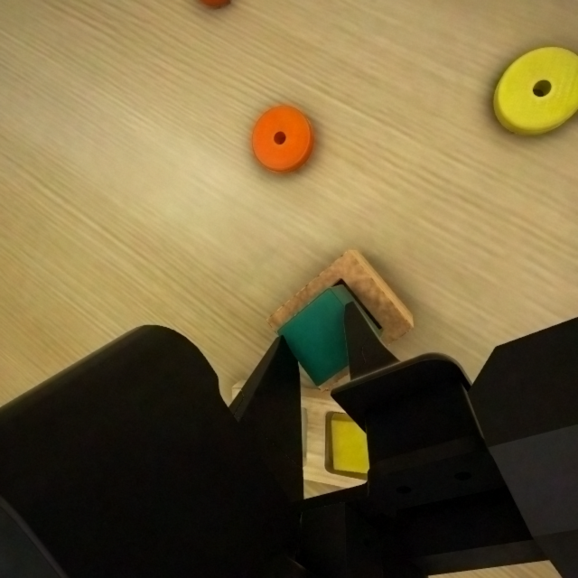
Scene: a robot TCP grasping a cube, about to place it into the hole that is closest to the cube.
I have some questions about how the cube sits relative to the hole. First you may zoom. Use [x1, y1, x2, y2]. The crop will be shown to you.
[240, 220, 430, 410]
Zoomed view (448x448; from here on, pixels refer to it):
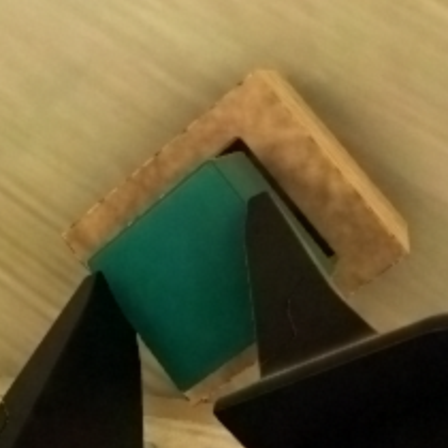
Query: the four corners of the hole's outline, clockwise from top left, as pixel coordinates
(117, 233), (237, 133), (341, 259), (212, 354)
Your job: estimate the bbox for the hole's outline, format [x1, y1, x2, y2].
[117, 133, 341, 354]
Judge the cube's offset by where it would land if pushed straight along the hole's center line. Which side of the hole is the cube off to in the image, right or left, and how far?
Right, 1.6 mm
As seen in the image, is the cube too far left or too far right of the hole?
Too far right
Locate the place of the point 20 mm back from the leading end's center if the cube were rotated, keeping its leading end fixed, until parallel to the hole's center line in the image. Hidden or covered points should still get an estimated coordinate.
(210, 276)
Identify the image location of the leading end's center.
(229, 255)
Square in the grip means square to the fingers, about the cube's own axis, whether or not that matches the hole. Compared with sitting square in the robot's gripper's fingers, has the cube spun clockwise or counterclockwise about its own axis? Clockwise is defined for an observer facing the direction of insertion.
Counterclockwise
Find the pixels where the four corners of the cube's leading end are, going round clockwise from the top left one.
(129, 242), (242, 148), (339, 270), (217, 359)
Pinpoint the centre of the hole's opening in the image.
(224, 246)
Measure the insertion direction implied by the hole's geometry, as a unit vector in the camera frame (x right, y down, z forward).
[0.31, -0.10, 0.95]
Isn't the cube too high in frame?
No
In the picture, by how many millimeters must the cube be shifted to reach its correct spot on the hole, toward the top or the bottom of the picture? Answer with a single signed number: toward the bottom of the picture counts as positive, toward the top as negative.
-1.4 mm
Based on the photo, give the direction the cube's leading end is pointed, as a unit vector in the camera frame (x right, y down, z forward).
[0.39, -0.08, 0.92]
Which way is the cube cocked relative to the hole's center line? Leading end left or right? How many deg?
Right, 5 degrees
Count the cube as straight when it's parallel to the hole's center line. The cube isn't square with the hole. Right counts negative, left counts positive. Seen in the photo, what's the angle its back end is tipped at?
5°
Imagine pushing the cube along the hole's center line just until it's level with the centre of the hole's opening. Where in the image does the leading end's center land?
(231, 252)
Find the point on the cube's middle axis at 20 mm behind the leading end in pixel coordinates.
(201, 274)
